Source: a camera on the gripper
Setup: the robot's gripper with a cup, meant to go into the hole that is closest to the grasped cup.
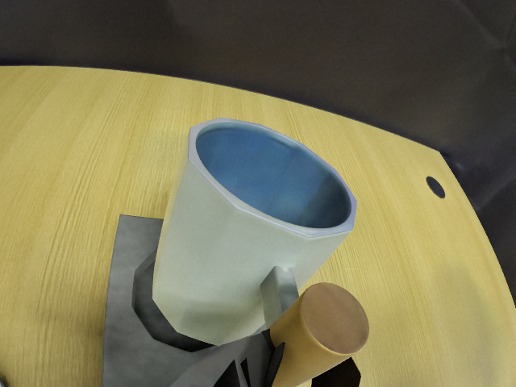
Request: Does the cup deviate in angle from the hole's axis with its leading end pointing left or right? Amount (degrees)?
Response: Left, 1.4°
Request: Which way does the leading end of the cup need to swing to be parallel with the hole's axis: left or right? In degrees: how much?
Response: Right, 1.4°
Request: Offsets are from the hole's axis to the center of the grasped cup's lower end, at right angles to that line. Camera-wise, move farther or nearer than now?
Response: Nearer
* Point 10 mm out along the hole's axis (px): (191, 288)
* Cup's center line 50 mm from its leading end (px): (236, 243)
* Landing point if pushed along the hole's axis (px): (207, 295)
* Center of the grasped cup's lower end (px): (210, 289)
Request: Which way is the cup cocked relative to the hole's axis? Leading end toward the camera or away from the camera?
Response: Toward
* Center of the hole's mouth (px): (190, 292)
